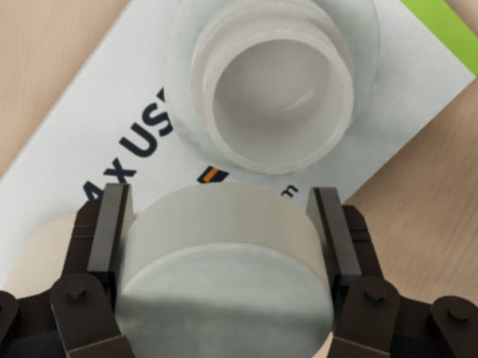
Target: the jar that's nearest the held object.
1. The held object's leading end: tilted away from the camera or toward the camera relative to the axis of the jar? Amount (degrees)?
10° toward
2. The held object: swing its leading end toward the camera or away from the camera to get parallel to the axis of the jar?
Away
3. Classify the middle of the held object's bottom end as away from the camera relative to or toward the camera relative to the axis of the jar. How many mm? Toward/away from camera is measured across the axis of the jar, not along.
28.2 mm away
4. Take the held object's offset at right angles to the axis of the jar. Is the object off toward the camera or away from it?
away
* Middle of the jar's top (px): (278, 105)
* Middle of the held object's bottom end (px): (221, 260)
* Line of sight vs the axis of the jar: 21°
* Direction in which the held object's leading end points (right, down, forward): [-0.02, -0.67, 0.74]
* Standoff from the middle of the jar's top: 34.5 mm
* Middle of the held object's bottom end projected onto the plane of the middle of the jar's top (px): (219, 200)
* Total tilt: 10°
